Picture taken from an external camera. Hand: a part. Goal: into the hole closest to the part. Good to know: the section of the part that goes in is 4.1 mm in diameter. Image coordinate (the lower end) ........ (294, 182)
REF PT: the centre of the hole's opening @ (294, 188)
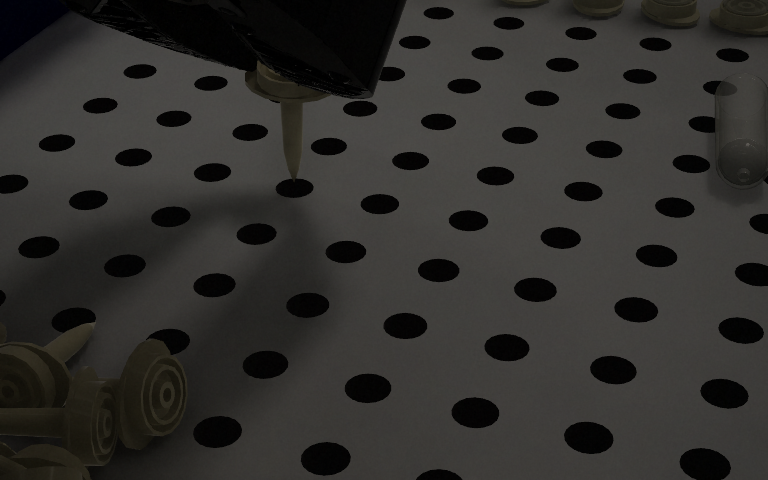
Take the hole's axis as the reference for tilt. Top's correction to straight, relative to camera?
8.2° away from the camera.

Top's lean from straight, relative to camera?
8.2° toward the camera.

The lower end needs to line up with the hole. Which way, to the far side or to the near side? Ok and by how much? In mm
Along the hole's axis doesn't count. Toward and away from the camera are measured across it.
0.4 mm to the near side

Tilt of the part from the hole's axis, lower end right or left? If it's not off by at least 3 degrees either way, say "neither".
neither
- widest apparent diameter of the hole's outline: 38 px
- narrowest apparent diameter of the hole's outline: 19 px
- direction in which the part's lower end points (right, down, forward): [-0.02, 0.76, 0.65]
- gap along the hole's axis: 1.4 mm
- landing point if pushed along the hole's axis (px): (294, 187)
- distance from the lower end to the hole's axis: 0.4 mm
